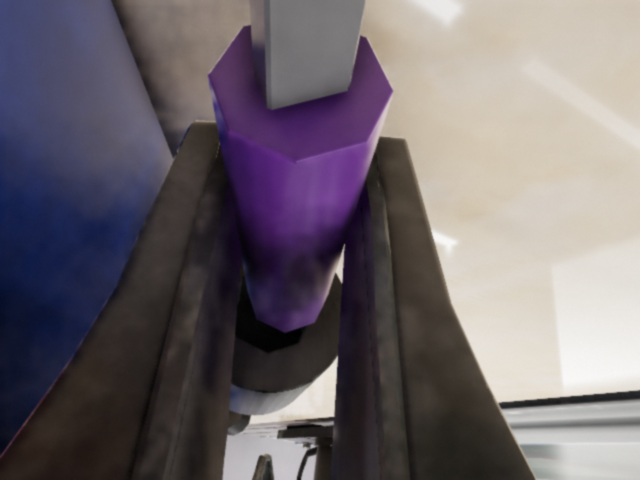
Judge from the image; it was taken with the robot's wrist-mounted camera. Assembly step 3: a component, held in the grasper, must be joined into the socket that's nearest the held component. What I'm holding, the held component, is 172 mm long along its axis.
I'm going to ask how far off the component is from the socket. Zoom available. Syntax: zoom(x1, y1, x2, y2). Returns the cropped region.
zoom(140, 170, 400, 430)
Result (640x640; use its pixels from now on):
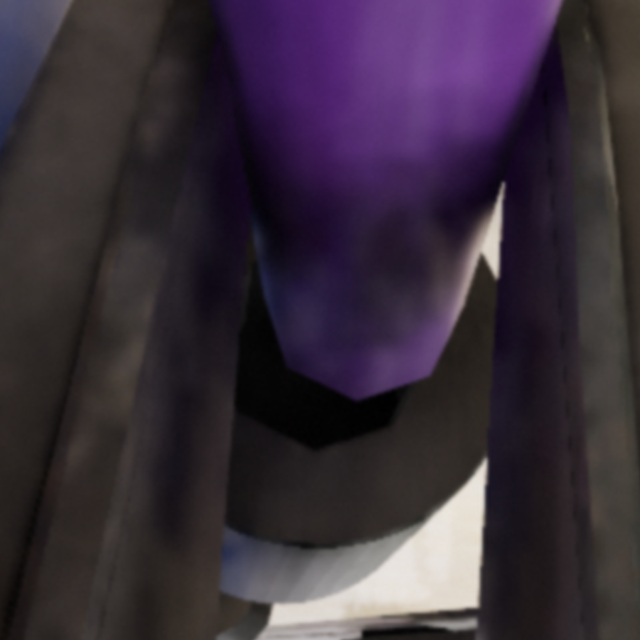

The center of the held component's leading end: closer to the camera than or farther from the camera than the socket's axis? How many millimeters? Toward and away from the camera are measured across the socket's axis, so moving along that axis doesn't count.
Farther, 2.6 mm

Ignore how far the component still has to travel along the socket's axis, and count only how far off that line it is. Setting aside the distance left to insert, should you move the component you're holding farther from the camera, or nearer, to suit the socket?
Nearer

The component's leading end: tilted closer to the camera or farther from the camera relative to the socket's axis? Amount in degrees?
Farther, 4°

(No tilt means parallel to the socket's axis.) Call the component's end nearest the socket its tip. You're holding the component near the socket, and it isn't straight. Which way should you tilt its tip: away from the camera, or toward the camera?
toward

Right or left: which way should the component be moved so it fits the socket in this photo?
left

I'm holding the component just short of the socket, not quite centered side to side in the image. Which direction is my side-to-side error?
Rightward.

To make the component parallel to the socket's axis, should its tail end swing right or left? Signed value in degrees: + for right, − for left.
+5
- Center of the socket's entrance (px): (322, 341)
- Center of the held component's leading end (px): (363, 303)
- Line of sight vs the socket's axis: 18°
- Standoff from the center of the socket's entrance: 4.3 mm
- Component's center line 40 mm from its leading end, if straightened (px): (467, 39)
